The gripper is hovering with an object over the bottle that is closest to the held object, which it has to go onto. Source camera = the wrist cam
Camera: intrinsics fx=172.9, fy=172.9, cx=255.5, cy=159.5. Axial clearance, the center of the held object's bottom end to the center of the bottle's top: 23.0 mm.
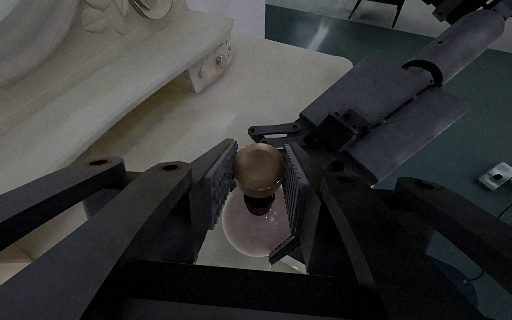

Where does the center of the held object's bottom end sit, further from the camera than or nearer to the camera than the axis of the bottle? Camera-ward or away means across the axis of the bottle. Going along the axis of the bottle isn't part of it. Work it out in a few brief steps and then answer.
Leading end at (258, 175), bottle at (259, 192)
Gap along the axis ≈ 23.0 mm
Pushed straight on, it lands at (258, 188)
Its miss has a component of 4.0 px further from the camera
Scale that way ≈ 1.32 px/mm
Offset = 4.0 / 1.32 = 3.0 mm
So: Further
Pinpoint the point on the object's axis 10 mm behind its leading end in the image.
(258, 168)
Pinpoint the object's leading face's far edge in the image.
(258, 154)
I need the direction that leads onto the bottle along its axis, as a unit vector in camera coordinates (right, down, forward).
[0.01, 0.49, 0.87]
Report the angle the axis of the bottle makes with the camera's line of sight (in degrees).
19
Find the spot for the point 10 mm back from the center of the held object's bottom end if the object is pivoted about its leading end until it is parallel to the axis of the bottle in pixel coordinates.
(258, 168)
